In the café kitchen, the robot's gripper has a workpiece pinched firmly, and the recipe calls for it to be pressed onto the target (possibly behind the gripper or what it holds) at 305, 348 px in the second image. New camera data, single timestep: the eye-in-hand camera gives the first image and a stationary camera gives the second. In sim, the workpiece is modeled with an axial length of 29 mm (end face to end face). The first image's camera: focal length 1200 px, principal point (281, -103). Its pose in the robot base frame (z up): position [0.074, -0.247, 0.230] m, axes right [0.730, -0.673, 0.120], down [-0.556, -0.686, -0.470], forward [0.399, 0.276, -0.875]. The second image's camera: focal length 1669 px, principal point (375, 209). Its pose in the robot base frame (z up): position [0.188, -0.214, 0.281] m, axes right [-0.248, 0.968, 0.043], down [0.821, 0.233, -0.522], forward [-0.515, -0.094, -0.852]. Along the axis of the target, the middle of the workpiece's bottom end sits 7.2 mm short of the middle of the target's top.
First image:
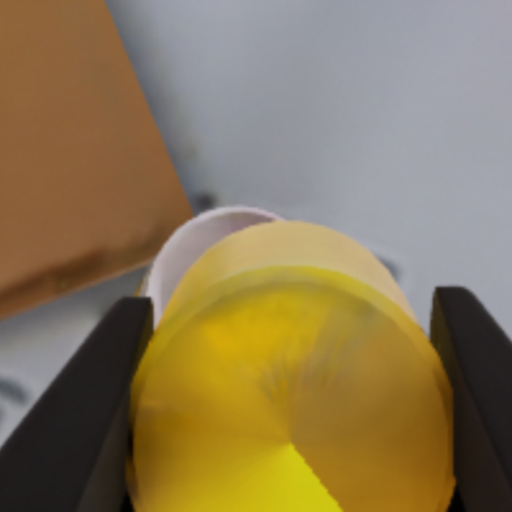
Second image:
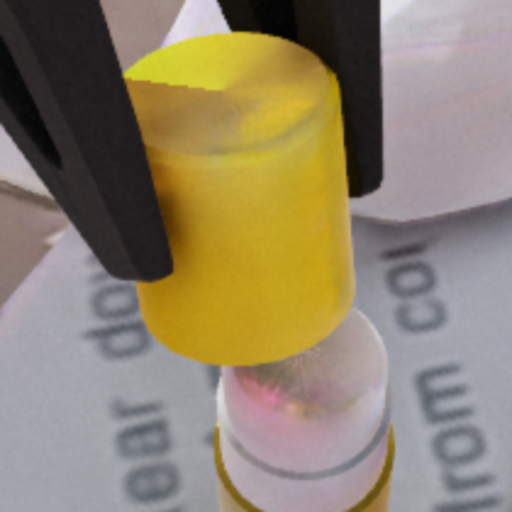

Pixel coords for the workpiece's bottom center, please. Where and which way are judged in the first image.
(287, 354)

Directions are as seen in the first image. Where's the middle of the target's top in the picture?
(243, 292)

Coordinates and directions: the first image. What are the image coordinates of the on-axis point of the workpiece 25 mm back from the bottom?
(290, 427)

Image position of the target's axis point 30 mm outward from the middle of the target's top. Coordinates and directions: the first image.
(276, 228)

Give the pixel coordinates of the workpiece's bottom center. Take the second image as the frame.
(247, 291)

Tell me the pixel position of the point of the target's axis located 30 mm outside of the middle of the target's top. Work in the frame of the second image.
(307, 222)

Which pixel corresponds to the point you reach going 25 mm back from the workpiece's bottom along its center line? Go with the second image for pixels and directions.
(225, 121)

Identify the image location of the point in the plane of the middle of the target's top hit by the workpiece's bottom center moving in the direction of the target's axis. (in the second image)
(249, 319)

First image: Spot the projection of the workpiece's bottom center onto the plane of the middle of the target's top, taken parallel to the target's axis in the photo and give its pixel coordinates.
(279, 363)

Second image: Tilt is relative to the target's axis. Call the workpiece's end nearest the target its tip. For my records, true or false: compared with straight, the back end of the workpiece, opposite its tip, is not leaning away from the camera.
False

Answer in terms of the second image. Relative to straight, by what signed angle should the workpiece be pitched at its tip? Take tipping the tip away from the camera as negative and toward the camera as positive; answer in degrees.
-21°

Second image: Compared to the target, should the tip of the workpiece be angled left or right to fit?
Left.

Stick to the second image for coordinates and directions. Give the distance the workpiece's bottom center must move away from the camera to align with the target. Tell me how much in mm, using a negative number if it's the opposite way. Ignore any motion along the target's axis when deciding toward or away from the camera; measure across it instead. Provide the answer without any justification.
-4.2

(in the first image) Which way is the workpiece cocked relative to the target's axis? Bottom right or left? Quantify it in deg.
right, 6°

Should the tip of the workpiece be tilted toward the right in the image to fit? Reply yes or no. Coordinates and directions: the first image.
no
